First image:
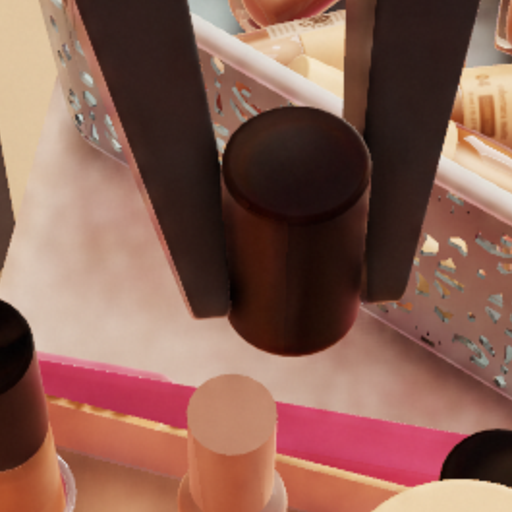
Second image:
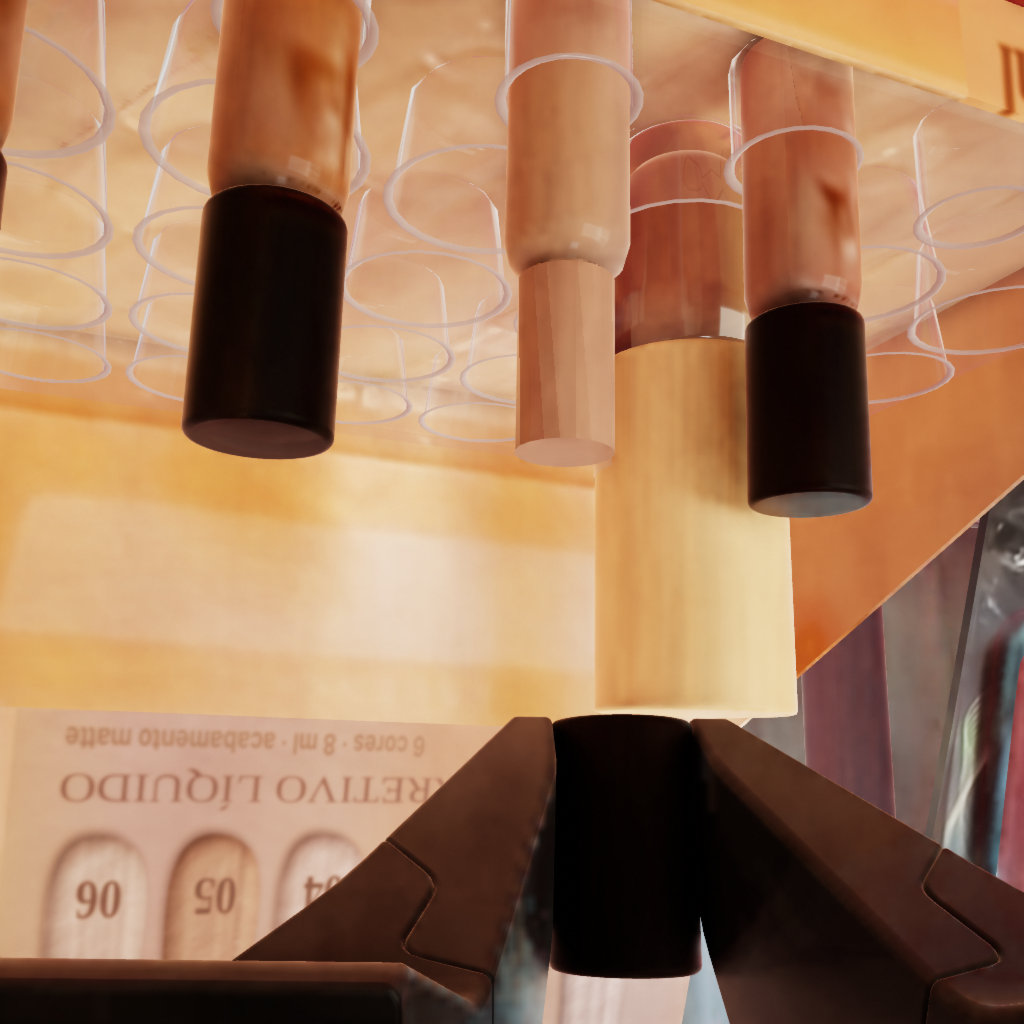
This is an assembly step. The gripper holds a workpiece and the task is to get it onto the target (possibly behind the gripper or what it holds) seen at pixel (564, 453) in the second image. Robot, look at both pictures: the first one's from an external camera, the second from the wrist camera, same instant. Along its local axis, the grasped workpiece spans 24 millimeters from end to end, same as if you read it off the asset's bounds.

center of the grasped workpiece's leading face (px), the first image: (291, 302)
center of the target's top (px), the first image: (231, 414)
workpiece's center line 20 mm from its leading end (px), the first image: (297, 187)
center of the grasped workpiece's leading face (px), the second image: (620, 722)
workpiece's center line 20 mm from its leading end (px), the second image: (625, 929)
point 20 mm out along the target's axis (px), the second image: (562, 635)
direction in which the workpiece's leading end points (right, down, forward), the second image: [0.01, -0.95, 0.32]
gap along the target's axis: 29 mm
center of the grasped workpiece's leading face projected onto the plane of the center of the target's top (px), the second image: (619, 457)
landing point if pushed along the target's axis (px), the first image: (283, 419)
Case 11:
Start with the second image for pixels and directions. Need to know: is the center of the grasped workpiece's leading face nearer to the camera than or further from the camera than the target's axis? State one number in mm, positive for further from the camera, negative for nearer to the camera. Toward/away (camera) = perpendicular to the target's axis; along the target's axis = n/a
+2
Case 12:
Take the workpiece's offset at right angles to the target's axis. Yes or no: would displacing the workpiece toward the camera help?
Yes
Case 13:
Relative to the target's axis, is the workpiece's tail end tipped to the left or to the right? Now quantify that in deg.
right, 1 deg
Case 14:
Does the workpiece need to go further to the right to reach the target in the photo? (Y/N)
N
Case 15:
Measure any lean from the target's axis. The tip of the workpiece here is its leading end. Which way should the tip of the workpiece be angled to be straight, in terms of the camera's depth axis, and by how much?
Toward the camera, 5°
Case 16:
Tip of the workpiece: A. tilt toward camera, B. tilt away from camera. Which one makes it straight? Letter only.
A
